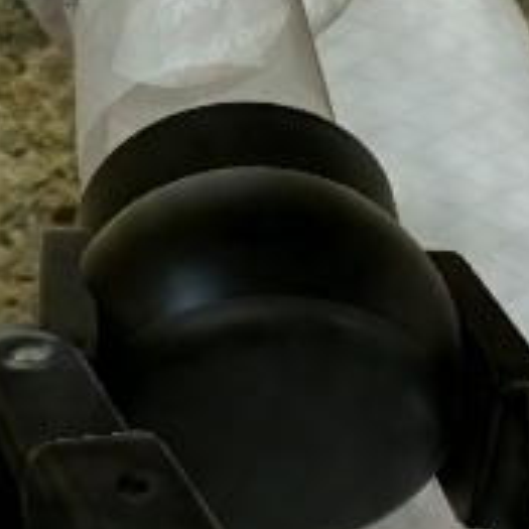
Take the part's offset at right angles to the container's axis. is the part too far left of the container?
no

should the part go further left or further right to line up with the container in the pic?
further left

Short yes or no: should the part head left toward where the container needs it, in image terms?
Yes

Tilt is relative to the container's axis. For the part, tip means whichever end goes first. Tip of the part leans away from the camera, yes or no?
Yes

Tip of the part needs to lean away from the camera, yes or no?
No
